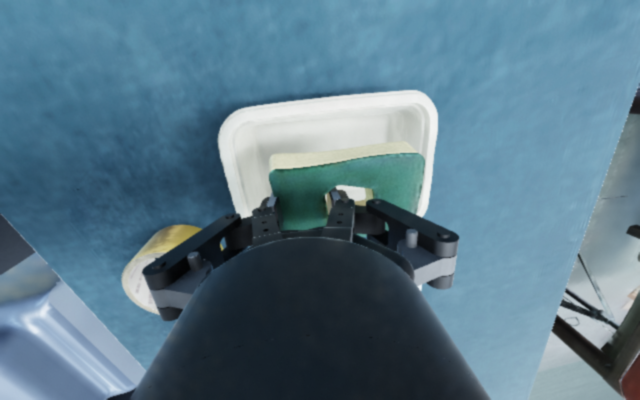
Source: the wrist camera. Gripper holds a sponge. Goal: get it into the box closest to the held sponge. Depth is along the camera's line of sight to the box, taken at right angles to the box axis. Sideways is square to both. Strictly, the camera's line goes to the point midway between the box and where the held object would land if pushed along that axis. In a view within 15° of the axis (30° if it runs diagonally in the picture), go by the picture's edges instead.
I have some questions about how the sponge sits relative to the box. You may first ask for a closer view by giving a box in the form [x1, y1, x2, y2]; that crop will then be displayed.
[120, 20, 480, 380]
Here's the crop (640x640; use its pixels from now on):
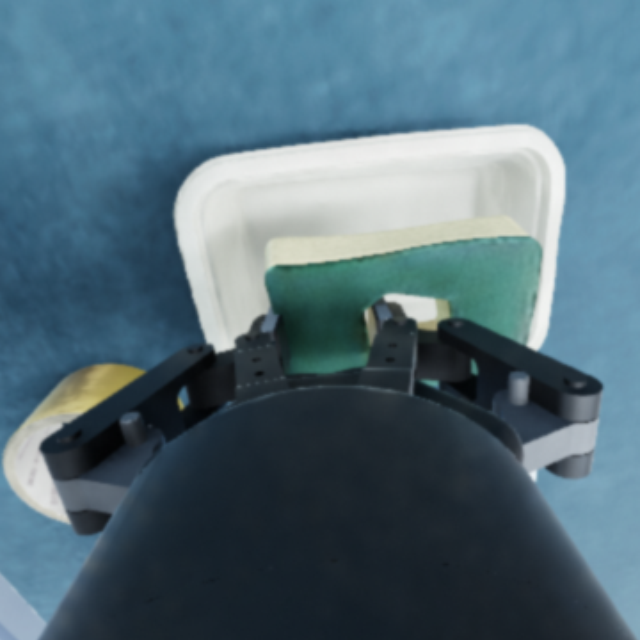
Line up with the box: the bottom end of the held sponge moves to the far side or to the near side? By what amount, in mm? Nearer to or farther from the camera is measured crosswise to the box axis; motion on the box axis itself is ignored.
Near side, 6 mm
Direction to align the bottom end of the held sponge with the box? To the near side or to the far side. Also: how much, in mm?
Near side, 6 mm
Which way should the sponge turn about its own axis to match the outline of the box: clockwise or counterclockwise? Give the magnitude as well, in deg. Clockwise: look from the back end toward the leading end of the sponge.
0°
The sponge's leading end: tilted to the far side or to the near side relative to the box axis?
Near side
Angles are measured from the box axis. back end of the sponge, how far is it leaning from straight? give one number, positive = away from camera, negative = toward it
+6°
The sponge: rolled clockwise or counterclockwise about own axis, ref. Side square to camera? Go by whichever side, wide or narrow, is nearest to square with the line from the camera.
Clockwise
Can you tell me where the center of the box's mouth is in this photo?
(382, 278)
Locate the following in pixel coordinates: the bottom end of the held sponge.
(390, 298)
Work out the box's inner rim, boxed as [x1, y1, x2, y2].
[183, 142, 557, 392]
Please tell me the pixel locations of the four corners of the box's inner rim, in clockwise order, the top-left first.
(183, 179), (557, 142), (532, 352), (235, 392)
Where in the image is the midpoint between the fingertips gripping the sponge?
(329, 323)
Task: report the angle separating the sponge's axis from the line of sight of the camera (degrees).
32°
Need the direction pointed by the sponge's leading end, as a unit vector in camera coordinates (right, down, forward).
[-0.08, -0.54, 0.84]
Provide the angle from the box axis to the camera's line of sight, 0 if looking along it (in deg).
22°
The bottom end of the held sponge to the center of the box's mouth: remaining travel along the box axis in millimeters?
13 mm
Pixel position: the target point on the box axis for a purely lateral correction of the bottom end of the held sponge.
(387, 286)
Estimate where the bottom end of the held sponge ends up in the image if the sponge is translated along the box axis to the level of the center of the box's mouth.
(386, 289)
